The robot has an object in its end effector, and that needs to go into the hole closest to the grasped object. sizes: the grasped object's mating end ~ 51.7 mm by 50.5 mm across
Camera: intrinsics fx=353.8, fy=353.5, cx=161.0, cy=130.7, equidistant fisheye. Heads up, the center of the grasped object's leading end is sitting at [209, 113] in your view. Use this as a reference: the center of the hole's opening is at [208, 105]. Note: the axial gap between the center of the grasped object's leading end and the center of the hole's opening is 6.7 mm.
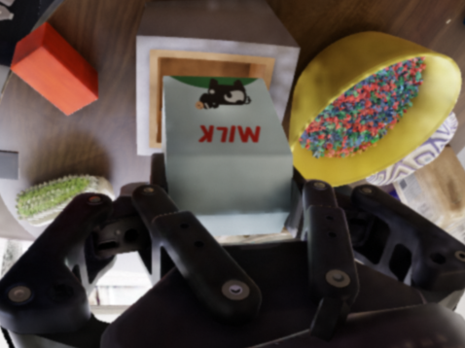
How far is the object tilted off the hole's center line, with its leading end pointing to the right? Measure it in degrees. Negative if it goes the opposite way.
-2
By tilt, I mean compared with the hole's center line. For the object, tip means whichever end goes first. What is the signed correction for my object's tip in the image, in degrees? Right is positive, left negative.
2°
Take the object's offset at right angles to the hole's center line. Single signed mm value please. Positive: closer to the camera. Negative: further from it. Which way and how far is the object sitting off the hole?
-1
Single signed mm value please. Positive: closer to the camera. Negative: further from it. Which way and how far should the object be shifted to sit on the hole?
1
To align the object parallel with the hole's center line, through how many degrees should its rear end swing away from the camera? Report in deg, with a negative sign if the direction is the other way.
-8
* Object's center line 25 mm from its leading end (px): [214, 147]
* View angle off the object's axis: 42°
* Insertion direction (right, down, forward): [0.05, -0.60, 0.80]
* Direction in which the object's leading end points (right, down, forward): [-0.02, -0.69, 0.72]
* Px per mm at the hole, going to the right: 1.8
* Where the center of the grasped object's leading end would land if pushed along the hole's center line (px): [208, 107]
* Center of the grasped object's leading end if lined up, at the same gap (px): [208, 112]
